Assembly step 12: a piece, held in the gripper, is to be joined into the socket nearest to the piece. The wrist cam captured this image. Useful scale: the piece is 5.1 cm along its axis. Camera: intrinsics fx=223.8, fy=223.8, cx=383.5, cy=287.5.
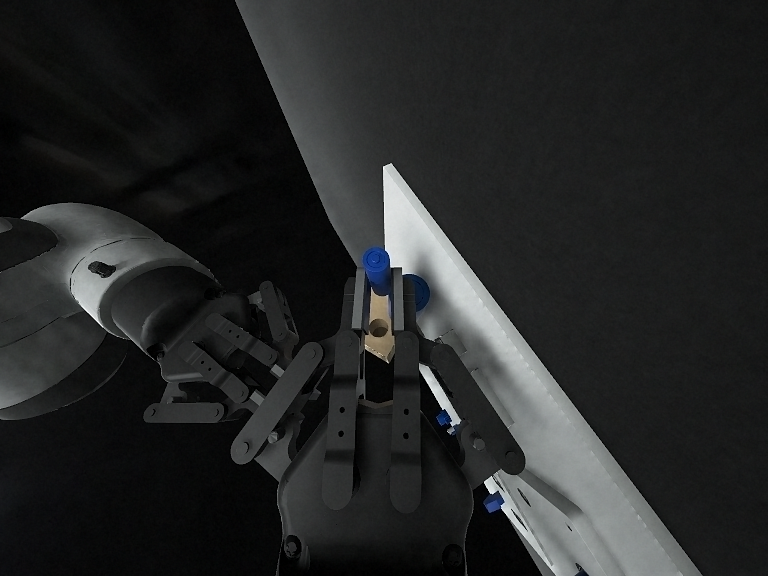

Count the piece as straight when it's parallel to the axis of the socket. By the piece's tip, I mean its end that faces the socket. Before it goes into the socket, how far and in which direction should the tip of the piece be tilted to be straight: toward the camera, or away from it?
9° toward the camera
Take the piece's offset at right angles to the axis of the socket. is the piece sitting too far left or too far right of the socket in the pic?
too far right
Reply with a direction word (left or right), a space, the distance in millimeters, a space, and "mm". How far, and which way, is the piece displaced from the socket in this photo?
right 11.3 mm
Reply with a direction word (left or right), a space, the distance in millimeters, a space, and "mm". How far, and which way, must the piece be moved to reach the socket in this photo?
left 11.3 mm
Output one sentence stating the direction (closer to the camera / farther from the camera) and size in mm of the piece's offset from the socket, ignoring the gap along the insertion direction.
The piece is 5.6 mm farther from the camera.
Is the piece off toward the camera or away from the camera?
away from the camera
